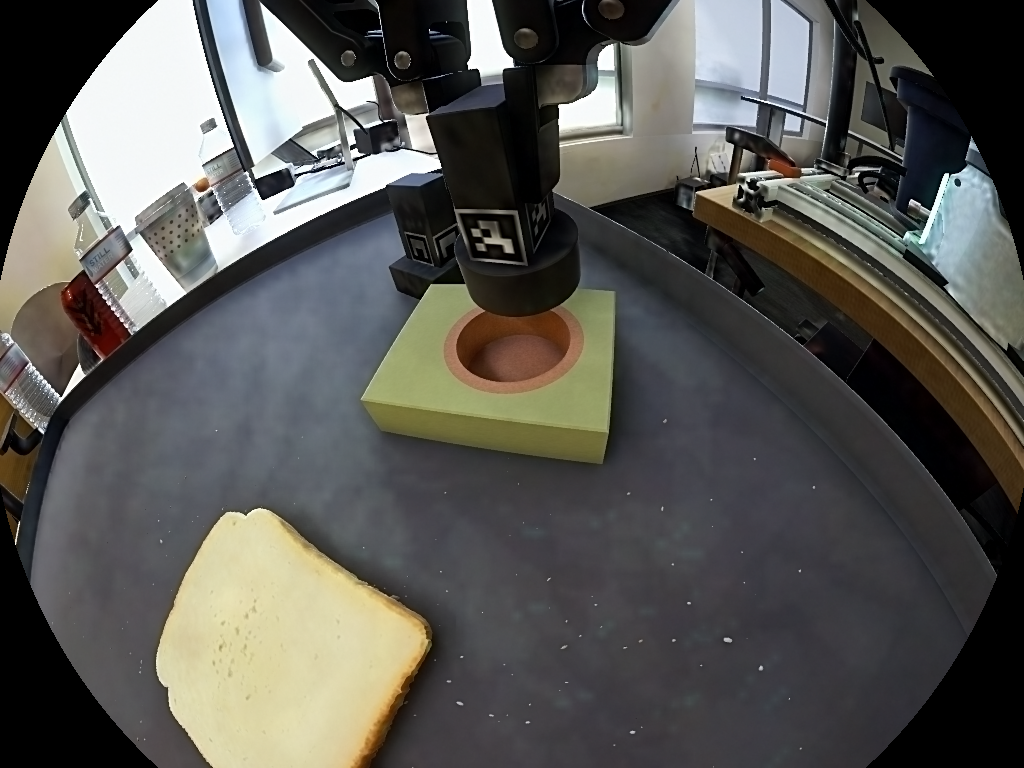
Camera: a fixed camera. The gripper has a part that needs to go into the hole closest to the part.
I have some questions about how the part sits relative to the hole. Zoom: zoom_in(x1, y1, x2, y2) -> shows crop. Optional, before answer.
zoom_in(320, 100, 720, 500)
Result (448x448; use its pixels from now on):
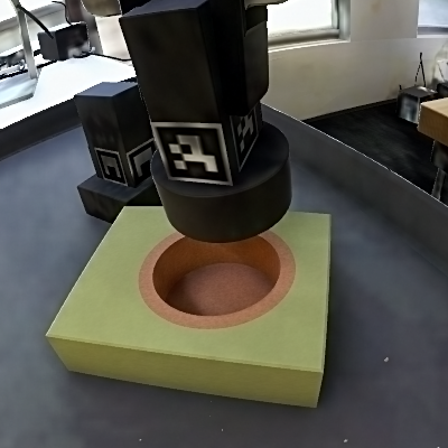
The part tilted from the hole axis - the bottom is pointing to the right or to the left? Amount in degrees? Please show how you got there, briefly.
Bottom at (227, 196)
50 mm back along its center line: (198, 54)
If it were straight, that would be at (209, 46)
The difference has a component of 12.8 px to the left
At about 3.89 px/mm, that's 12.8 / 3.89 = 3.3 mm
Its upper end leans asin(3.3 / 50) = 4° that way, so its bottom points to the right
=> right, 4°
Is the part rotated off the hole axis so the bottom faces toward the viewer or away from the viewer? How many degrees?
away, 8°
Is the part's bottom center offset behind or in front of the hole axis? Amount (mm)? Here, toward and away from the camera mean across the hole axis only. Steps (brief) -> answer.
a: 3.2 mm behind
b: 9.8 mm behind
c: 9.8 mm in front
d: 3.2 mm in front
Bottom at (227, 196), hole at (215, 266)
Gap along the axis ≈ 21.3 mm
Pushed straight in, it lands at (233, 246)
Its miss has a component of 18.1 px away from the viewer
Scale that way ≈ 1.84 px/mm
Offset = 18.1 / 1.84 = 9.8 mm
=> b
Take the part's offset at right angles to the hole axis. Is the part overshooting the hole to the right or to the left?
right
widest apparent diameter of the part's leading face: 127 px
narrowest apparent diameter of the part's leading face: 82 px
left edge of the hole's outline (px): (152, 275)
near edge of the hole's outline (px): (220, 315)
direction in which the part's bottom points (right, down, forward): [0.17, 0.52, 0.84]
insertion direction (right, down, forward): [0.11, 0.65, 0.76]
